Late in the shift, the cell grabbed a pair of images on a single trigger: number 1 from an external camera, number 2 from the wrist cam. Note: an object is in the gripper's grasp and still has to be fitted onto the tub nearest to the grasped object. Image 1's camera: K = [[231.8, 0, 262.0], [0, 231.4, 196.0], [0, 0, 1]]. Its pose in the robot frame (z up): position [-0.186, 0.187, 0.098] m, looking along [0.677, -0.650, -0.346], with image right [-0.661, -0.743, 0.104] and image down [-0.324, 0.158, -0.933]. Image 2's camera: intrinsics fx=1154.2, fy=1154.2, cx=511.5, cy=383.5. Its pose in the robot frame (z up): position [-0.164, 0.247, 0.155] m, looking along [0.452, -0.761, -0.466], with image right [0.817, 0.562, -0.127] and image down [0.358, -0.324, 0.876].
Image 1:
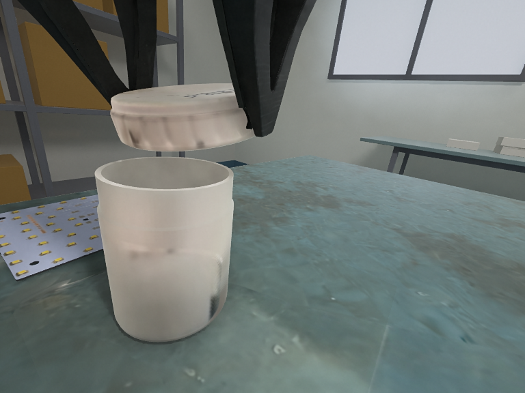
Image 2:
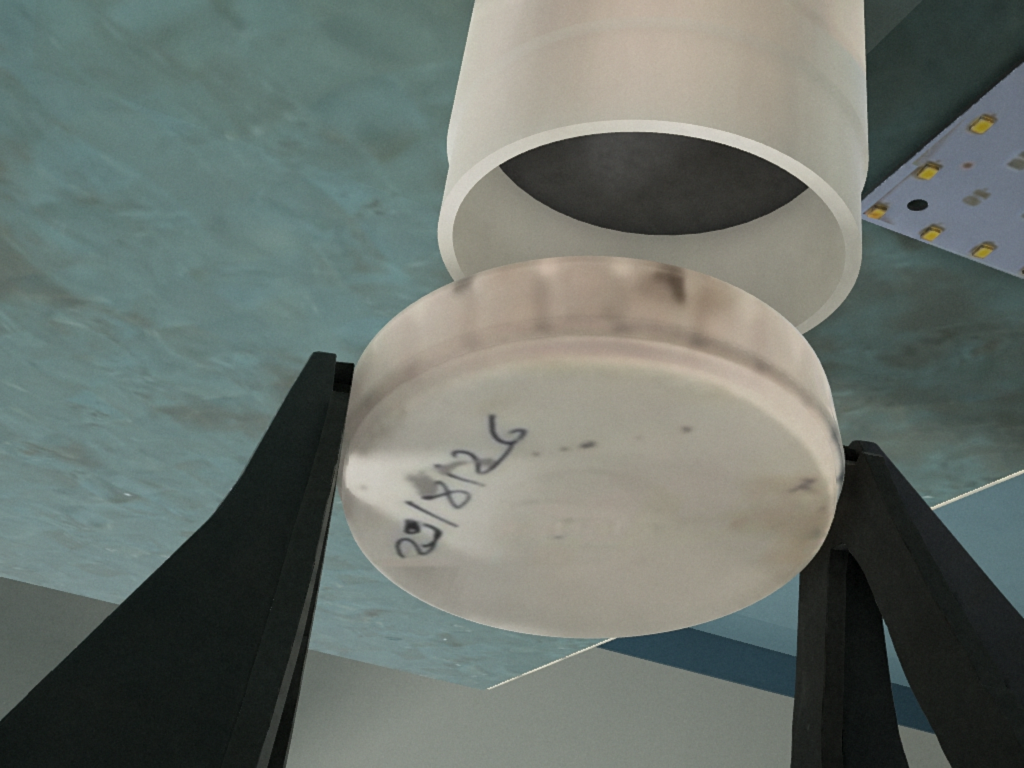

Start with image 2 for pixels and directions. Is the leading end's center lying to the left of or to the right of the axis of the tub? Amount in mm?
5.4 mm left
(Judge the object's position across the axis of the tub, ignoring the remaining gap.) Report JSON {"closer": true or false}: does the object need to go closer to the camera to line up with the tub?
{"closer": true}
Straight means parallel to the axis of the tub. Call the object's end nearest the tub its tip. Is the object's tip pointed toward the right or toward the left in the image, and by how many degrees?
Toward the left, 5.3°
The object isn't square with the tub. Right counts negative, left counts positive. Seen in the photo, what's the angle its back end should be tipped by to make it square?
5.3°
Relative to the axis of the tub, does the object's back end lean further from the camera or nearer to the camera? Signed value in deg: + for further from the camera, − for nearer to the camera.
-12.0
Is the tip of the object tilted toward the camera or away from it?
away
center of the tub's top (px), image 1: [170, 169]
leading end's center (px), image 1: [198, 128]
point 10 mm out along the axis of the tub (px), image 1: [170, 146]
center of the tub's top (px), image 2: [644, 261]
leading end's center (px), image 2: [585, 425]
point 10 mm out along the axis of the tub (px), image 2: [638, 328]
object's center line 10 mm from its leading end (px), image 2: [585, 488]
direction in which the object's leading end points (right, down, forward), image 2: [0.04, -0.76, 0.64]
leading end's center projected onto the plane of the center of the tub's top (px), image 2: [597, 314]
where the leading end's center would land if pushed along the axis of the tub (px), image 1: [197, 165]
